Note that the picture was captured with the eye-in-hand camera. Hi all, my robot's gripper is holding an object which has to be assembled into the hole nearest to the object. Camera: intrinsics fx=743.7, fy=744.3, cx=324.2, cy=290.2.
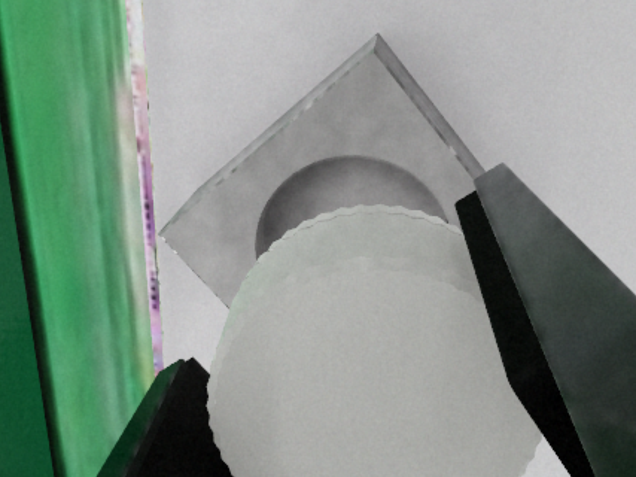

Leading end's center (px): (374, 340)
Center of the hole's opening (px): (352, 252)
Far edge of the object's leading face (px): (359, 456)
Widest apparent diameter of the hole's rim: 198 px
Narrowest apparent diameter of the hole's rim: 184 px
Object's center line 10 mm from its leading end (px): (374, 378)
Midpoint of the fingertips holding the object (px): (369, 350)
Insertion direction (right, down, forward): [0.09, -0.40, 0.91]
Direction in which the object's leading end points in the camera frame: [0.06, -0.41, 0.91]
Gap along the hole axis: 61 mm
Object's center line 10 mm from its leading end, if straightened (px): (371, 378)
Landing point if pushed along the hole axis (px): (381, 204)
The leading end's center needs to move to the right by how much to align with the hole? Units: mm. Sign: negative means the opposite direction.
-5
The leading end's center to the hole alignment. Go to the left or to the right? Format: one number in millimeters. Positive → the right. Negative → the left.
-5
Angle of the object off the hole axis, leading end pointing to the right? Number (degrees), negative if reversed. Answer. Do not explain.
-2
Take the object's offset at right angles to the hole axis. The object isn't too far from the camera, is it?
No, it isn't.
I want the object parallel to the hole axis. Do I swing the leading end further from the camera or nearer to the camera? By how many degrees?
0°
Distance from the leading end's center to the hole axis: 12 mm
